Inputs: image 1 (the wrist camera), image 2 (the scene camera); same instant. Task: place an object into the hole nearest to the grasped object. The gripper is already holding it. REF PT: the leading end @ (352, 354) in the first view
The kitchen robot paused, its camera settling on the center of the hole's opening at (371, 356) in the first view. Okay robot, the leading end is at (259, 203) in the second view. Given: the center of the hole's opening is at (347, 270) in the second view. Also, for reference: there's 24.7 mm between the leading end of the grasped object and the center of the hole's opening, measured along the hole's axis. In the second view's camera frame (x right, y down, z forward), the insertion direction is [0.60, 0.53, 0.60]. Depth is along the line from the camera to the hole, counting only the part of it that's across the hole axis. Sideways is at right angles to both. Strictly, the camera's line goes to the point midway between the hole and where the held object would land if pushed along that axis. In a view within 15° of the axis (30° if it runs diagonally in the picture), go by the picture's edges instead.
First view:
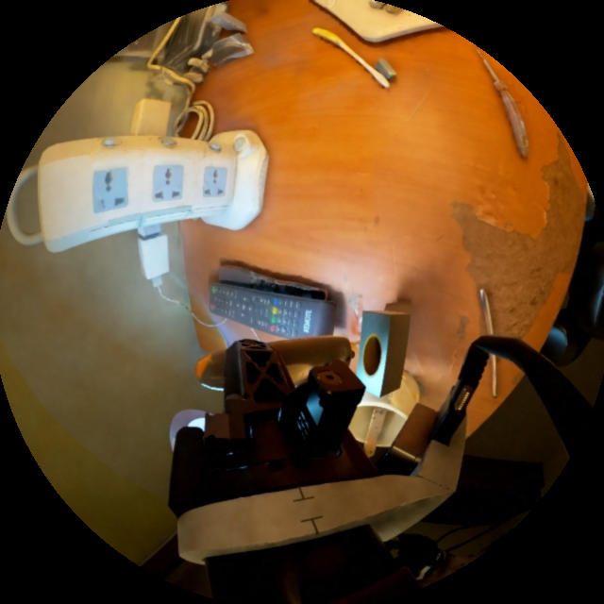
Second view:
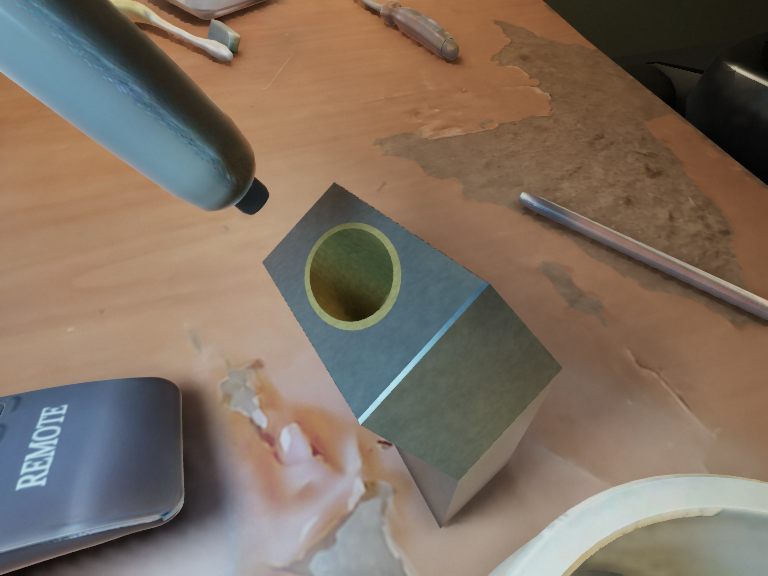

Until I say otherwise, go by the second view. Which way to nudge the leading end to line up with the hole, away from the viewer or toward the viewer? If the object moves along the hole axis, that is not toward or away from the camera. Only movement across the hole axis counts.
toward
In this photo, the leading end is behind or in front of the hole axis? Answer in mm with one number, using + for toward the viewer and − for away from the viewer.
-5.6
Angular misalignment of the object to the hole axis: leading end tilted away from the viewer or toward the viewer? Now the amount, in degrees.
0°
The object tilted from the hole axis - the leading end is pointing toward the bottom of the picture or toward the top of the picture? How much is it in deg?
0°
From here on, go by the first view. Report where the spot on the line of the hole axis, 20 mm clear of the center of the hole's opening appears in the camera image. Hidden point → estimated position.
(357, 359)
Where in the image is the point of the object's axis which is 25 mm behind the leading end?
(329, 358)
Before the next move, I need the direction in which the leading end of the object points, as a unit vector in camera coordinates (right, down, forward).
[0.86, 0.02, 0.51]
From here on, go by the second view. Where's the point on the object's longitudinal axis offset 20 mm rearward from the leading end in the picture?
(179, 136)
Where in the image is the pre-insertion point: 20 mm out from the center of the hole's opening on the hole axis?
(286, 218)
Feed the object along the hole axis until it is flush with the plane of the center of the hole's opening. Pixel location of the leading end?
(334, 267)
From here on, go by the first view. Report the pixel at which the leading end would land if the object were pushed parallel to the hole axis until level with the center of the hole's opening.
(371, 350)
